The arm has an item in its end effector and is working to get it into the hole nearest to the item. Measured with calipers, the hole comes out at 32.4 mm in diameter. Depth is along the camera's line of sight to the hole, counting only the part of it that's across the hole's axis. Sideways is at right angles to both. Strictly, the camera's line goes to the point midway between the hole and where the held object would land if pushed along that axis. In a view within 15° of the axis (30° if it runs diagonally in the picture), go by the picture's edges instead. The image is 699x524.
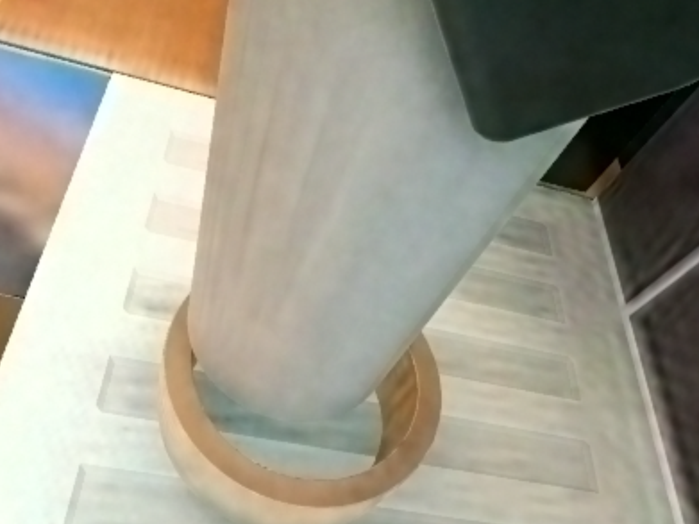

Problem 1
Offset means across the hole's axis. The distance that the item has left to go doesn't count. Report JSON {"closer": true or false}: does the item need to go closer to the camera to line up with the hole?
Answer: {"closer": true}

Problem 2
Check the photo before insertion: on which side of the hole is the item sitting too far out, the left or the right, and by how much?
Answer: The left, 5 mm
